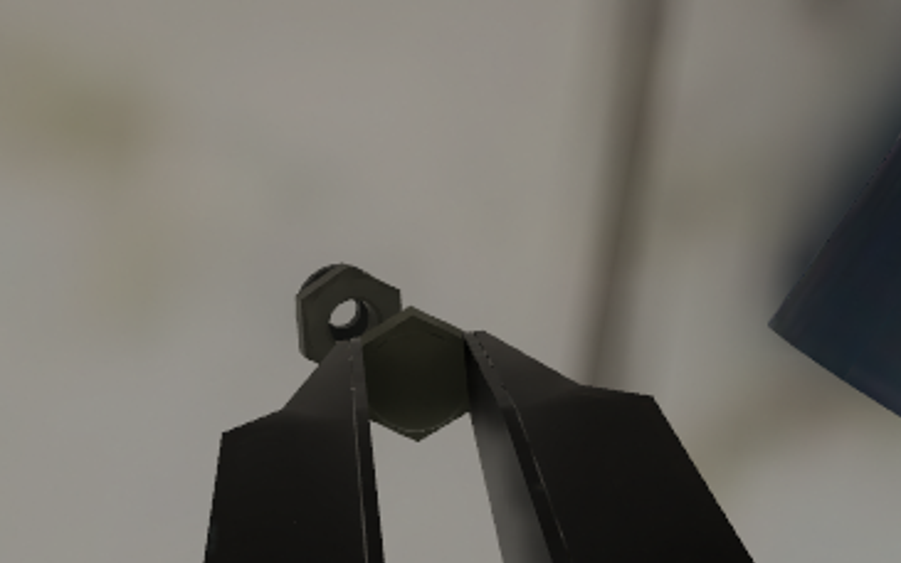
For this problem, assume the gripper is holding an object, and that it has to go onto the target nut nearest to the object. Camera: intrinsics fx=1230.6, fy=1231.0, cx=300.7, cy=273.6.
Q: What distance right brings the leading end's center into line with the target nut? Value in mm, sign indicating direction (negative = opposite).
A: 0.0
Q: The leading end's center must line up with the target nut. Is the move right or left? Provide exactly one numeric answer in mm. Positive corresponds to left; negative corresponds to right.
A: 0.0
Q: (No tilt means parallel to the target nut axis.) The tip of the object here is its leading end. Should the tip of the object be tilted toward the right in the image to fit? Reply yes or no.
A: no
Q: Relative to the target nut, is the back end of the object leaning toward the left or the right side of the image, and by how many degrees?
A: Toward the left side, 10 degrees
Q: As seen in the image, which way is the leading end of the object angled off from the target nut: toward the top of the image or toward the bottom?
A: top
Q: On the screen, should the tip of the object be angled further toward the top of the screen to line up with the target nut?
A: No
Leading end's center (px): (412, 366)
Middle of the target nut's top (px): (354, 324)
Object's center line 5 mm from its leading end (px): (416, 383)
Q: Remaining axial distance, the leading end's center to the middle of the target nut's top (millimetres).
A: Unclear when looking along the axis: roughly 22 to 40 mm. A side view would help.
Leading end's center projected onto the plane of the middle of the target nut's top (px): (354, 326)
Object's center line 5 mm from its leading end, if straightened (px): (424, 374)
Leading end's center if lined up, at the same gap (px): (412, 364)
